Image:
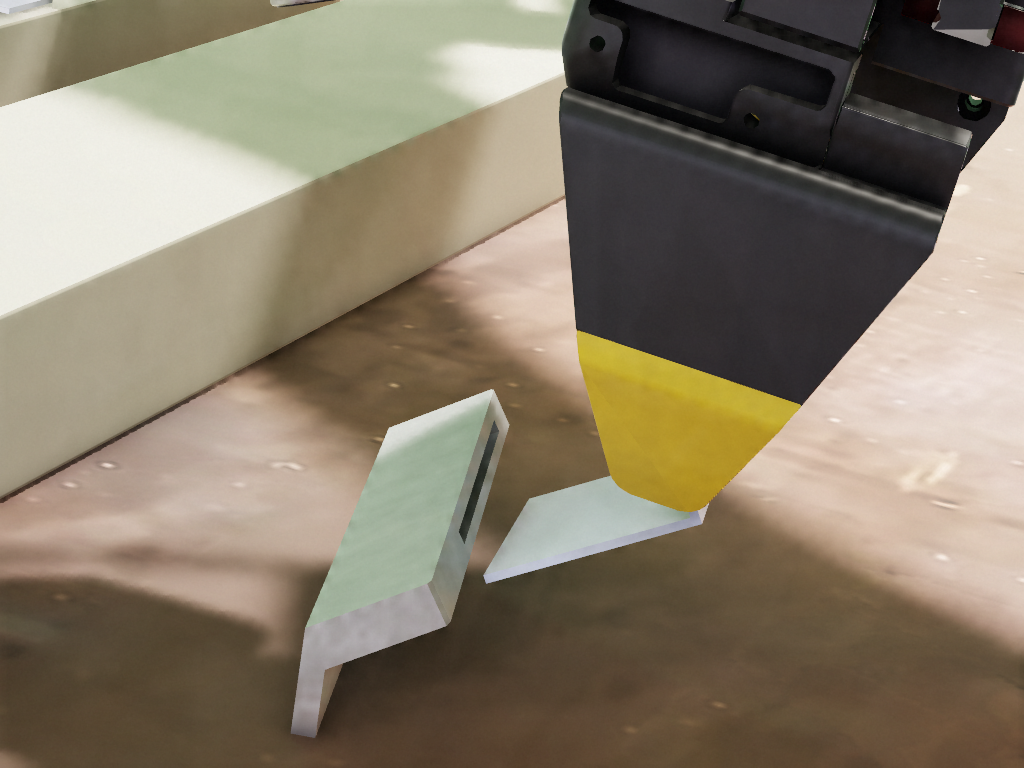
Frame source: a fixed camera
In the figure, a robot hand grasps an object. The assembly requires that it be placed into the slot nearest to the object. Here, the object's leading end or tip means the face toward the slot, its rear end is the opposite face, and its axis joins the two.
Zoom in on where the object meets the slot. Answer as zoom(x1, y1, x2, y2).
zoom(270, 190, 710, 630)
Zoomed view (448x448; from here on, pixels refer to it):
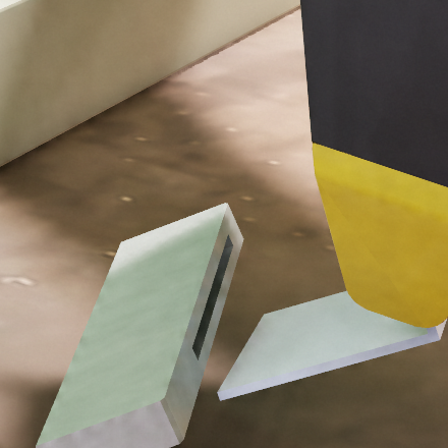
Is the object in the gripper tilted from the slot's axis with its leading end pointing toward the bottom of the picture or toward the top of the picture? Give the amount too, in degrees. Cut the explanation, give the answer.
4° up
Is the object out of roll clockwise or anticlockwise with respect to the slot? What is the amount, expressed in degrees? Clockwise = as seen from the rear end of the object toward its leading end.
8° clockwise
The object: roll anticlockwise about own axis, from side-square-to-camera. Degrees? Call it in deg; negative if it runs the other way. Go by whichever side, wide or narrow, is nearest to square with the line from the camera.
11
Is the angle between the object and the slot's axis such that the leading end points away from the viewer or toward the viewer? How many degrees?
1° toward
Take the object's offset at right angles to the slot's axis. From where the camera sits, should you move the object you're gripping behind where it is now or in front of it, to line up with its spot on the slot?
Behind
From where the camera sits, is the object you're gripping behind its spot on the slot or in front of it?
In front
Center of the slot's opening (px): x=213, y=294
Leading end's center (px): x=243, y=355
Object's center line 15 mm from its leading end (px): x=325, y=331
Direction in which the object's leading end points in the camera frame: [-0.94, 0.28, 0.19]
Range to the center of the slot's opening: 51.0 cm
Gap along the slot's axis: 2 mm
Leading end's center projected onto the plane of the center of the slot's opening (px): x=233, y=358
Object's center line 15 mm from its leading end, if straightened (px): x=323, y=326
